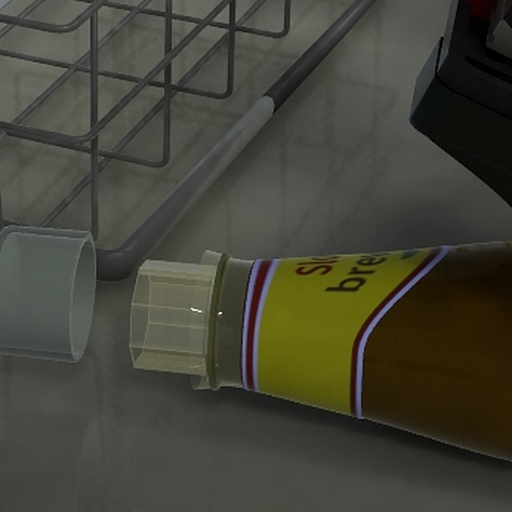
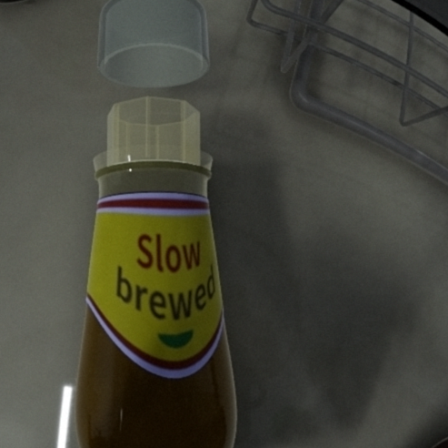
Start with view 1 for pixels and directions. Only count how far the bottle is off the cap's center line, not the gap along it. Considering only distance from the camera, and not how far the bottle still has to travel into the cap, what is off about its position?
It is too far from the camera
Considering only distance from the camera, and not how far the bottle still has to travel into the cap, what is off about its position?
It is too far from the camera
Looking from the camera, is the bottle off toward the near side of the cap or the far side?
Far side
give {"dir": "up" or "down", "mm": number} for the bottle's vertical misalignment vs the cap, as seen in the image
{"dir": "down", "mm": 2.6}
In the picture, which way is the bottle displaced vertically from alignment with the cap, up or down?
Down
